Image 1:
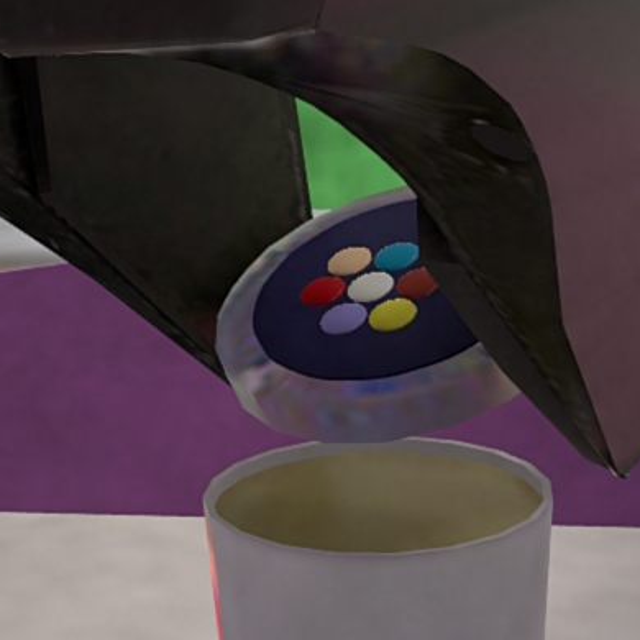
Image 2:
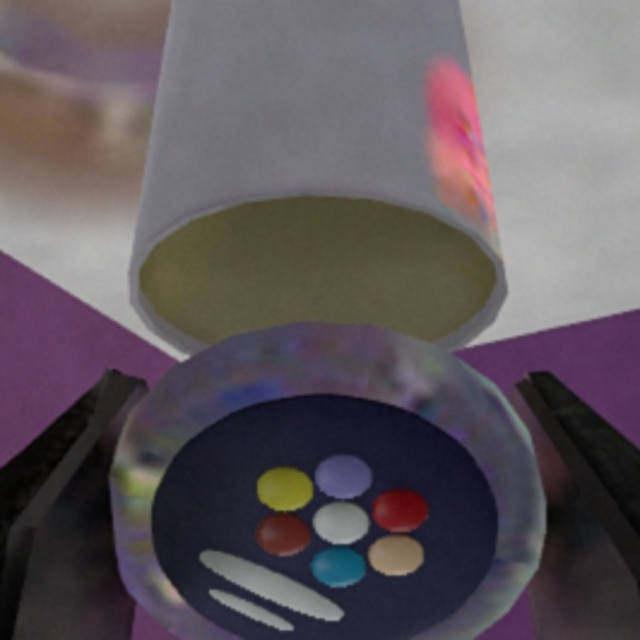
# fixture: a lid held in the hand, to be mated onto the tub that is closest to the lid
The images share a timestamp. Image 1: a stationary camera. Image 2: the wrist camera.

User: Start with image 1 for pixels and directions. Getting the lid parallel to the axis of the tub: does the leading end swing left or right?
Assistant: Left

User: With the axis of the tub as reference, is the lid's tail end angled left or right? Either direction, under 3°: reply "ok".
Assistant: Left

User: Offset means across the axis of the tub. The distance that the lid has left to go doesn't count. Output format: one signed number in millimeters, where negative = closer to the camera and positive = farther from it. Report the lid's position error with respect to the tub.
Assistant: 7

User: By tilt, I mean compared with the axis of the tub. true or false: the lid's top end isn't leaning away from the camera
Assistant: true

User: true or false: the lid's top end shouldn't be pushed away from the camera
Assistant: false

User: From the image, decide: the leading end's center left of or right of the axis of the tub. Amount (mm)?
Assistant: Right, 4 mm

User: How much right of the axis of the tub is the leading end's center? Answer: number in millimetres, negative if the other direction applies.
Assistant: 4

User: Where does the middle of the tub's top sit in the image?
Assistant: (376, 488)

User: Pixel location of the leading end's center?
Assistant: (404, 316)

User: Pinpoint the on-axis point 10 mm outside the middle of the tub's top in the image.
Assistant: (374, 413)

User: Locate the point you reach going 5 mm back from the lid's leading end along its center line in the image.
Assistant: (394, 285)

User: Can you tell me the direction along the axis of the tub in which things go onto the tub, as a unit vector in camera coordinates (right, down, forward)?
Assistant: [0.05, 0.96, 0.27]

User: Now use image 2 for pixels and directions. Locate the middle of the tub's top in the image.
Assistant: (316, 298)

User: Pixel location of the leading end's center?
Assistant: (323, 497)

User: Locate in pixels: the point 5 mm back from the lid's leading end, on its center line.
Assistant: (323, 530)

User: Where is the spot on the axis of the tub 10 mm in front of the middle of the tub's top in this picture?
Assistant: (317, 376)

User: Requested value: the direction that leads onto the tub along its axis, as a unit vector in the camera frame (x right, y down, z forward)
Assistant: [0.01, -0.81, 0.59]

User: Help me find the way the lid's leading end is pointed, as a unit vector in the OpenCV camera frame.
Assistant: [0.03, -0.46, 0.89]

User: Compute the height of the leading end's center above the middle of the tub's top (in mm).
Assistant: 21 mm

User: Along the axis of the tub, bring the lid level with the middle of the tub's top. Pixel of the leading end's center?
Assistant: (322, 332)

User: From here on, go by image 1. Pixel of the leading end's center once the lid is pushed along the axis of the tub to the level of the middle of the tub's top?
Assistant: (407, 469)
